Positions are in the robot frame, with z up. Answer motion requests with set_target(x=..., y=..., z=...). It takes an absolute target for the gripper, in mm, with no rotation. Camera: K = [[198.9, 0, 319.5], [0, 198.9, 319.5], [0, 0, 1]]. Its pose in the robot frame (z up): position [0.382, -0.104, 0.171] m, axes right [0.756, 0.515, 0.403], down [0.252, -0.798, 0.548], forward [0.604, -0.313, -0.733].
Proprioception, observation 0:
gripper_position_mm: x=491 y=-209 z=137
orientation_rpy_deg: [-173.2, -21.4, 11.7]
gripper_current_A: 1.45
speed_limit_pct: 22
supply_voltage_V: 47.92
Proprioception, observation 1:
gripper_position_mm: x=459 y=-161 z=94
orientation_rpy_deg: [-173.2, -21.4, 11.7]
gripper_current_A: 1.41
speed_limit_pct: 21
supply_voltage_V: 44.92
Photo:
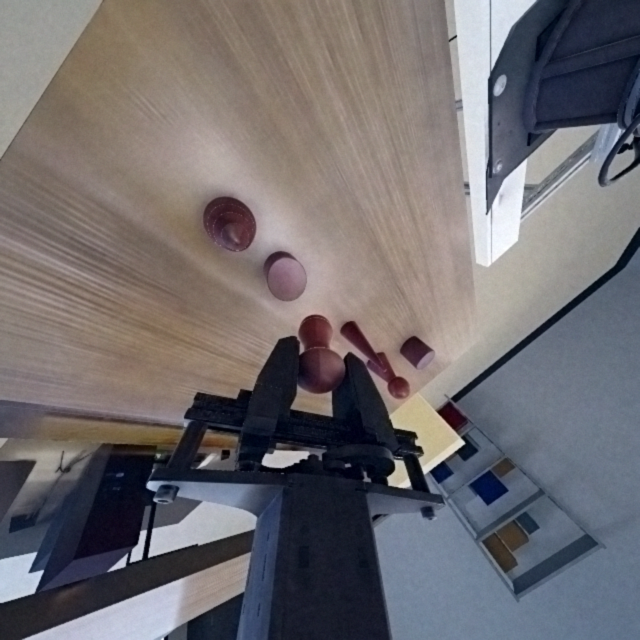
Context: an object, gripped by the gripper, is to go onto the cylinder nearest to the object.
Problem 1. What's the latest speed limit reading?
21%
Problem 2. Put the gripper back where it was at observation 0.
set_target(x=491, y=-209, z=137)
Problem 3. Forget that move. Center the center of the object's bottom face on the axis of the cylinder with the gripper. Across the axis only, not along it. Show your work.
Now at x=459 y=-161 z=94
Move by x=-16 y=13 z=0
x: 459 - 16 = 443
y: -161 + 13 = -148
z: 94 + 0 = 94
Final answer: set_target(x=443, y=-148, z=94)
